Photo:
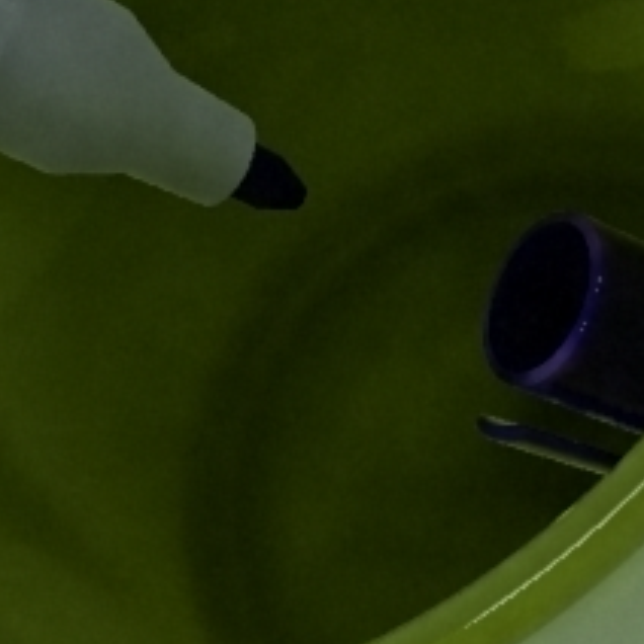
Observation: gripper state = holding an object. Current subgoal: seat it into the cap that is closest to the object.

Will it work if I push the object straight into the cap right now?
No. Tilt the object's rear end 3° down in the image and 8° away from the camera, pivoting on its leading end. Then slide it straight in.
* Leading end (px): [303, 199]
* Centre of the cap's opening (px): [537, 296]
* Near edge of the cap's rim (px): [580, 314]
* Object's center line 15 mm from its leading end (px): [139, 117]
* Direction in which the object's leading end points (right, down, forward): [0.73, 0.32, 0.61]
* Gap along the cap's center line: 23 mm
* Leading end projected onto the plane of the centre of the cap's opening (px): [538, 297]
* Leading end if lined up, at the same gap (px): [302, 198]
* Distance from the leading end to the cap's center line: 0 mm
